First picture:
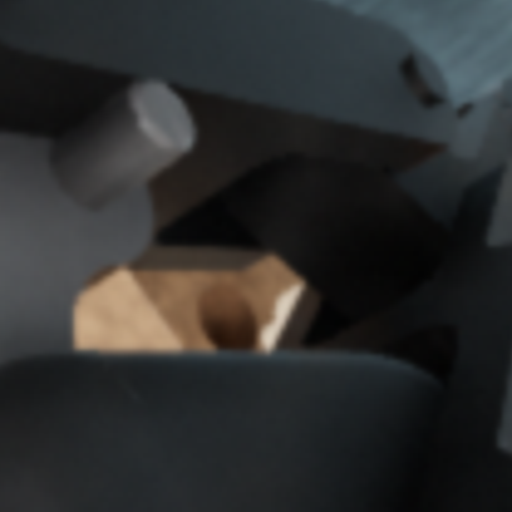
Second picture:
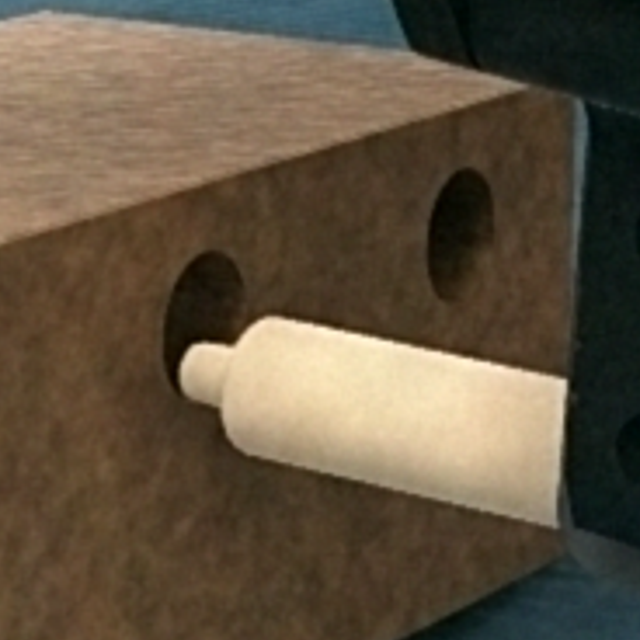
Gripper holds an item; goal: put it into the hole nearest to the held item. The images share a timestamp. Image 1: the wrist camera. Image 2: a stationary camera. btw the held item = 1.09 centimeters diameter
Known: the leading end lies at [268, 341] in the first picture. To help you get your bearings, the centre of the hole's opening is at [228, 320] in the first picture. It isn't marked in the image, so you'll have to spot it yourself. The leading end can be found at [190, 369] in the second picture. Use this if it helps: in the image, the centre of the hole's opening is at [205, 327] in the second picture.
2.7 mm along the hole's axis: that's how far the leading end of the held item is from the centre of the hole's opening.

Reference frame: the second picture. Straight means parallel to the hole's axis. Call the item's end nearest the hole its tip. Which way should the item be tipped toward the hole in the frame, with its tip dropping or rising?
dropping
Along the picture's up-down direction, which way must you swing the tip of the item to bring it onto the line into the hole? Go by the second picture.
Downward
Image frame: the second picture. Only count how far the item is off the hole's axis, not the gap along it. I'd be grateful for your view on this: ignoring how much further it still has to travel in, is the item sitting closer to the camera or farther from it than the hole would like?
closer
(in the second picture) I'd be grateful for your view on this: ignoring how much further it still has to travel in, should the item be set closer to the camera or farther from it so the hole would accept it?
farther
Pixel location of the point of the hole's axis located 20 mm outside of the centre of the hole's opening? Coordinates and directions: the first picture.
[319, 271]
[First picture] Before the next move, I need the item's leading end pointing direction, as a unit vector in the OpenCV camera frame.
[-0.68, 0.40, 0.61]
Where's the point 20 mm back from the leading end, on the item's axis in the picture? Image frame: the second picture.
[405, 418]
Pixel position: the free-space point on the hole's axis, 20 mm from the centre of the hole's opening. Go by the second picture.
[417, 360]
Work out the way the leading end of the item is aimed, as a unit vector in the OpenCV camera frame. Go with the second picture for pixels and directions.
[-0.84, -0.16, 0.52]
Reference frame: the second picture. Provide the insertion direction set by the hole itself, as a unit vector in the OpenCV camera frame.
[-0.85, -0.11, 0.52]
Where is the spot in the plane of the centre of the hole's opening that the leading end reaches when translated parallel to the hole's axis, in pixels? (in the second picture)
[162, 364]
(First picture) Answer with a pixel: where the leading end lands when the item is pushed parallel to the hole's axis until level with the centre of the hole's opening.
[256, 347]
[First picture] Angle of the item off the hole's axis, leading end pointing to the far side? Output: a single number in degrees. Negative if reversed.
-3.0
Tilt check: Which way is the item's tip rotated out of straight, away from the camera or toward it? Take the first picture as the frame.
The tip is rotated 3.0° toward the camera.
